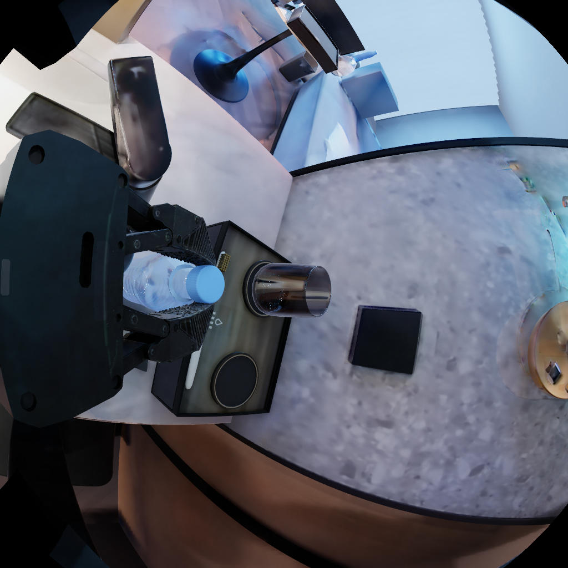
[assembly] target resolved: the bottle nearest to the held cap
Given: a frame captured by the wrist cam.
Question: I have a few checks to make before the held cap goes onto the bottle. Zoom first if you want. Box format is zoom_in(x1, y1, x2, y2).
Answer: zoom_in(140, 250, 240, 350)
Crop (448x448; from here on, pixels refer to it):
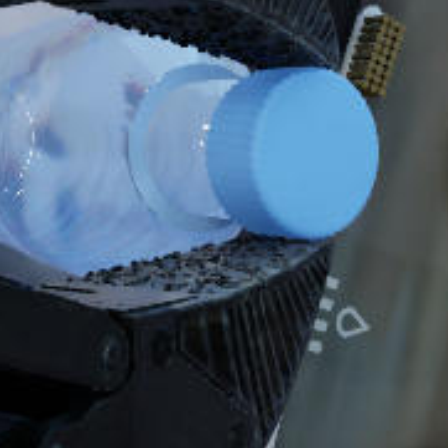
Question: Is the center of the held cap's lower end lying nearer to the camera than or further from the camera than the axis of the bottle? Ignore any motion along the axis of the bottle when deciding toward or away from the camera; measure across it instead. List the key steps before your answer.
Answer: Leading end at [271, 152], bottle at [230, 149]
Gap along the axis ≈ 3.6 mm
Pushed straight on, it lands at [261, 151]
Its miss has a component of 31.5 px further from the camera
Scale that way ≈ 4.58 px/mm
Offset = 31.5 / 4.58 = 6.9 mm
Final answer: further
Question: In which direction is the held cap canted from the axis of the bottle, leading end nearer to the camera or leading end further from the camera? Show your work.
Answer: If it were straight, the held cap would be seen about 32° from end-on
It's seen about 38° from end-on
Its rear end leans 38 - 32 = 6° further from the camera, so its leading end points nearer to the camera
Final answer: nearer
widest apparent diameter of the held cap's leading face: 166 px
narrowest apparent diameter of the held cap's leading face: 127 px
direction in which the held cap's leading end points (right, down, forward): [-0.84, -0.01, 0.54]
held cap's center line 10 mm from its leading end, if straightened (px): [301, 153]
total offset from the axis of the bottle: 6.9 mm
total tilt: 6°
